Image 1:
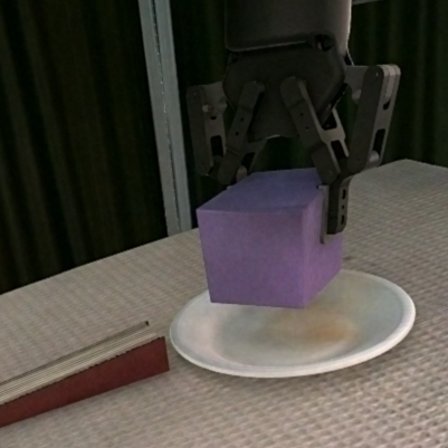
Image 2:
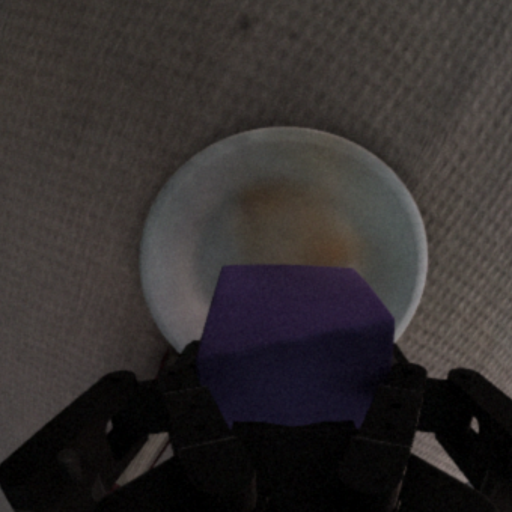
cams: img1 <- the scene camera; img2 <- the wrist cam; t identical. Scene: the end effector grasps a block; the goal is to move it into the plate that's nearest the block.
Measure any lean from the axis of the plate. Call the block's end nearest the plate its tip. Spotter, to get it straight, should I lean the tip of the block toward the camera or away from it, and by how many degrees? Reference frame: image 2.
Away from the camera, 3°

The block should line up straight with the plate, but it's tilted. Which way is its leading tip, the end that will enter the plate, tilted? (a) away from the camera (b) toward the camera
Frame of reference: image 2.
b

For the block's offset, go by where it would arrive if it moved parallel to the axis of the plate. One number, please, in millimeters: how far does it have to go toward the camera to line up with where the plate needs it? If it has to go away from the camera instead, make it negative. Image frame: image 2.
+10.1 mm

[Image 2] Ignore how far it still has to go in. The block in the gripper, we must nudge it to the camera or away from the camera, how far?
To the camera, 10.1 mm.
